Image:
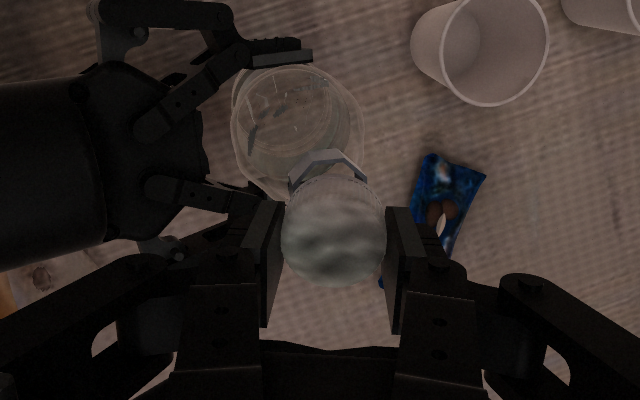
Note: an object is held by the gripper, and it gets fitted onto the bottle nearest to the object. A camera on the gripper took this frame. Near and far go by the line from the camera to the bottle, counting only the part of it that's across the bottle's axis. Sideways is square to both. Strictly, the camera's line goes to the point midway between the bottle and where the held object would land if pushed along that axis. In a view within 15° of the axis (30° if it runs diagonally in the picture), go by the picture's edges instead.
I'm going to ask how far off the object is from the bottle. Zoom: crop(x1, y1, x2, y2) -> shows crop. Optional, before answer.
crop(250, 130, 430, 310)
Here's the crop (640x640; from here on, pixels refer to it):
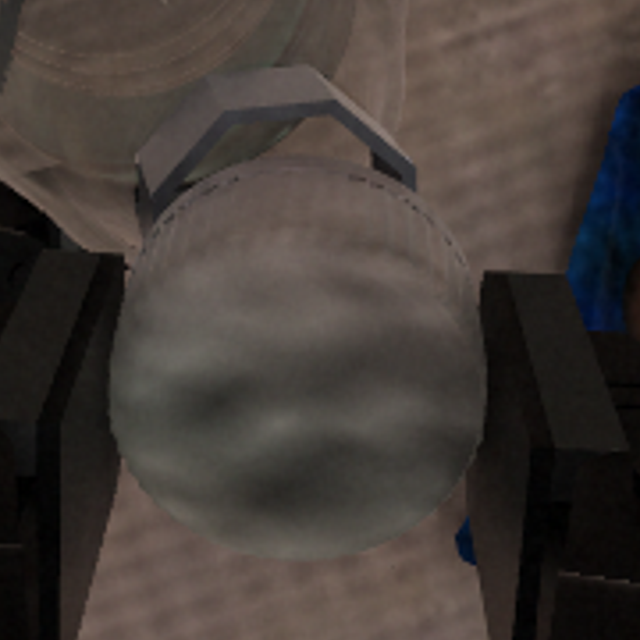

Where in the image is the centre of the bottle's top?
[287, 233]

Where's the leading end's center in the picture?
[300, 314]

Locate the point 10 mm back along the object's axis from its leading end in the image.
[297, 369]

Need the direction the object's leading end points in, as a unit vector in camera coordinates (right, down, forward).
[0.05, -0.43, 0.90]

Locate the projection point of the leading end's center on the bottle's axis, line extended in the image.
[296, 250]

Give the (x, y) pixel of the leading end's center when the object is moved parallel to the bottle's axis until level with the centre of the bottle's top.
[291, 295]

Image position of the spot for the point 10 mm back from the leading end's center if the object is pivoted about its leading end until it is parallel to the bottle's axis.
[321, 357]

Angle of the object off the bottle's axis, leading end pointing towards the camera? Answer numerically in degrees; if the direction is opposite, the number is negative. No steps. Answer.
1

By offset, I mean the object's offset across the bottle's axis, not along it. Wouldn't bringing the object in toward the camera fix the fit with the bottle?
Yes

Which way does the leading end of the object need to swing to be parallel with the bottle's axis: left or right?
Left
